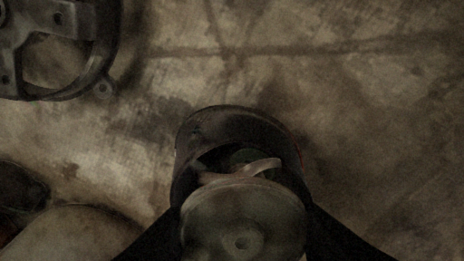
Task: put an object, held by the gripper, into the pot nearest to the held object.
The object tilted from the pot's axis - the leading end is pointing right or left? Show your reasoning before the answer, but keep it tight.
Leading end at (242, 227)
10 mm back along its center line: (244, 249)
If it were straight, that would be at (236, 250)
The difference has a component of 6.9 px right
At about 3.2 px/mm, that's 6.9 / 3.2 = 2.2 mm
Its tail end leans asin(2.2 / 10) = 13° that way, so its leading end points left
Final answer: Left
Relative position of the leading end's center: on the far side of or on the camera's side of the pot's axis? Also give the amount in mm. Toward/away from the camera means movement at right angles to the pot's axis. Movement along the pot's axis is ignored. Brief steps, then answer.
Leading end at (242, 227), pot at (242, 209)
Gap along the axis ≈ 36.3 mm
Pushed straight in, it lands at (257, 168)
Its miss has a component of 43.0 px towards the camera
Scale that way ≈ 1.76 px/mm
Offset = 43.0 / 1.76 = 24.4 mm
Final answer: 24.4 mm to the camera's side
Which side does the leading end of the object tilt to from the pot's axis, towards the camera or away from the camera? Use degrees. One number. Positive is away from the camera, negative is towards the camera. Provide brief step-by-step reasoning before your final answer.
If it were straight, the object would be seen about 45° from end-on
It's seen about 40° from end-on
Its tail end leans 45 - 40 = 5° towards the camera, so its leading end points away from the camera
Final answer: +5
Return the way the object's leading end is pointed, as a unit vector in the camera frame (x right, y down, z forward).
[-0.03, -0.41, 0.91]
